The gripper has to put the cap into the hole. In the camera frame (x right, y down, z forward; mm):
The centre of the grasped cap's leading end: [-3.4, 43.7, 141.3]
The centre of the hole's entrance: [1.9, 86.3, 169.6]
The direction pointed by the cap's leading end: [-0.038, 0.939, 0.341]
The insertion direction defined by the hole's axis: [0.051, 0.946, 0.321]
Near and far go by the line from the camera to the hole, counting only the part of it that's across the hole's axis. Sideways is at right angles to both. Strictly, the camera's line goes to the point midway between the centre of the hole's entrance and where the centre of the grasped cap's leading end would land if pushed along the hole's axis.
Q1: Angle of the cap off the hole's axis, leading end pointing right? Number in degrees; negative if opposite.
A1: -5.0
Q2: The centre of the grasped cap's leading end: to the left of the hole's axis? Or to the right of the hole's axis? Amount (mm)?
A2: left, 3 mm
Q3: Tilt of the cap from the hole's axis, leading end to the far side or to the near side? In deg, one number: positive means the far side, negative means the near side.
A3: 1.5
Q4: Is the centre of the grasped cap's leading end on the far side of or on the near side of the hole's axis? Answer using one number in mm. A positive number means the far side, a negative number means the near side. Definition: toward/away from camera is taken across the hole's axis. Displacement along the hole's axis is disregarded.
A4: -13
